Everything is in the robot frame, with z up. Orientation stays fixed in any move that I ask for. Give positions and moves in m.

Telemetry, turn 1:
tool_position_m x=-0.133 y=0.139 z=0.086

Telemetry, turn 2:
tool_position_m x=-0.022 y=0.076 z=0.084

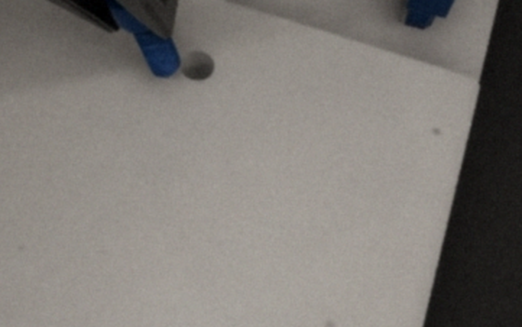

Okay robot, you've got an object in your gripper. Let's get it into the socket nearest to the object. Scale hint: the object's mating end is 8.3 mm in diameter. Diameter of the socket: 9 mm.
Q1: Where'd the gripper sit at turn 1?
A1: x=-0.133 y=0.139 z=0.086
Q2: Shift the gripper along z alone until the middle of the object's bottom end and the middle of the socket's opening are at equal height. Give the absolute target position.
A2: x=-0.022 y=0.076 z=0.081
